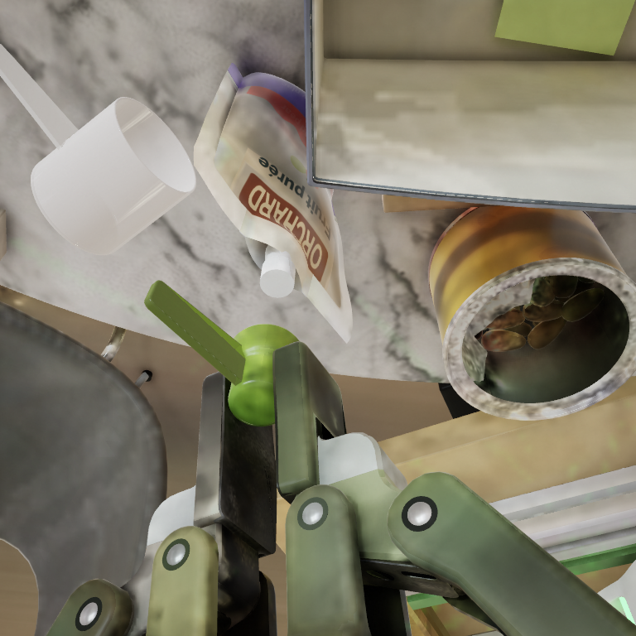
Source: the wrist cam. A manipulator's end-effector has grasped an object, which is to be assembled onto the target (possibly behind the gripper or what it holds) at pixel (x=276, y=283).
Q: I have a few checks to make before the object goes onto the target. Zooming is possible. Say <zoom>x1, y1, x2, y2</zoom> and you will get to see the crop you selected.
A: <zoom>140, 180, 430, 470</zoom>
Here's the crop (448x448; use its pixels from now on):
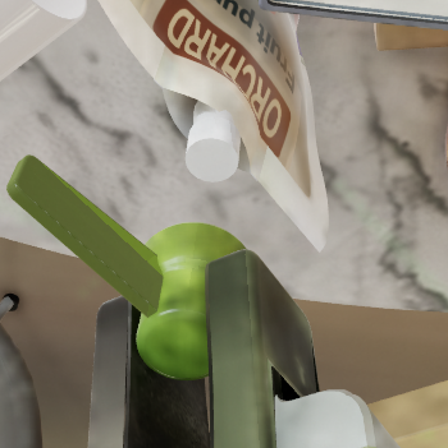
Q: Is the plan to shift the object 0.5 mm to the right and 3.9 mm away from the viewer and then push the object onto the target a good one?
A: No. Tilt the object's rear end 5° away from the viewer, pivoting on its leading end. Then make that move, and slide it straight on.
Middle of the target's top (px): (211, 160)
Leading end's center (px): (197, 262)
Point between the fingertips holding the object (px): (207, 310)
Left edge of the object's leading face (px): (141, 256)
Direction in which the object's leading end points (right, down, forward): [0.02, -0.54, 0.84]
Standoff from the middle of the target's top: 33.8 mm
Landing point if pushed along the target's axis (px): (210, 142)
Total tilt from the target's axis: 5°
